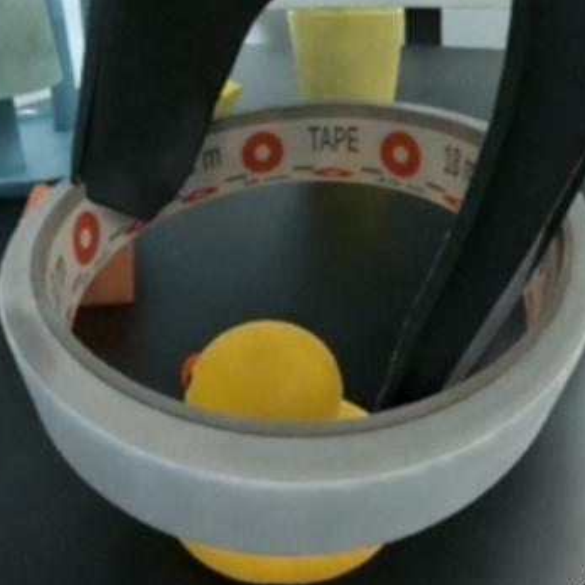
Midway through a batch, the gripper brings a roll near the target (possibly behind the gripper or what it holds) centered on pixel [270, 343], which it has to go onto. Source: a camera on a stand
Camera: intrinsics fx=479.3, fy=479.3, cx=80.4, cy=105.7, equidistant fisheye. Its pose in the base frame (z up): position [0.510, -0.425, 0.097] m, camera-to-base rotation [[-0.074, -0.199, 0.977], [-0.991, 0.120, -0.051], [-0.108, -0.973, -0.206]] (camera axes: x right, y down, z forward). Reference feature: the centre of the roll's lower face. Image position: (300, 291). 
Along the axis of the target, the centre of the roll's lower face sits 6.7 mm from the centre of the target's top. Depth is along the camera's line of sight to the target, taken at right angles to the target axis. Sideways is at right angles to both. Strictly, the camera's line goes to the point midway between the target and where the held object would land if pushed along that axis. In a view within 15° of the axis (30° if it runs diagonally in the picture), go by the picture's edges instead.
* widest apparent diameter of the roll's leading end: 534 px
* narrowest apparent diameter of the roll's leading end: 385 px
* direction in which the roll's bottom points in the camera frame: [0.21, 0.95, 0.25]
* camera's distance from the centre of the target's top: 8.2 cm
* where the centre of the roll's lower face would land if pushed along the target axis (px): (296, 323)
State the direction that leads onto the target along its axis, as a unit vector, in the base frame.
[0.00, 0.00, -1.00]
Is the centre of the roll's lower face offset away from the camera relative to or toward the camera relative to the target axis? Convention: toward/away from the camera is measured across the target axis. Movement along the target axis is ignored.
away
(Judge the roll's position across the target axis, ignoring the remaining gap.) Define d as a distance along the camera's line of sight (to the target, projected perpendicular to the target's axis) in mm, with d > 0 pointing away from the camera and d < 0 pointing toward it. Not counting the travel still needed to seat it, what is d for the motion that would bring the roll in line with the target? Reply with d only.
-6
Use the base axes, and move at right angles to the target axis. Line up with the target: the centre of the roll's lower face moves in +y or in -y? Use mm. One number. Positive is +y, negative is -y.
6
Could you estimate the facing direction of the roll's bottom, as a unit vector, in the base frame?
[0.04, -0.10, -0.99]
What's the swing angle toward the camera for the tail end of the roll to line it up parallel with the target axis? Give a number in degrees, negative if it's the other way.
-5
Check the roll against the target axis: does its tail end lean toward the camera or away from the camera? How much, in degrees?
toward, 5°
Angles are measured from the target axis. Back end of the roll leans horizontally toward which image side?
Left
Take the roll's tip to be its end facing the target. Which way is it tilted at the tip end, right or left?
right
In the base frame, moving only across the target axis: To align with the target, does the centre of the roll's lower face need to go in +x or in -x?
-x
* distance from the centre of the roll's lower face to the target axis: 7 mm
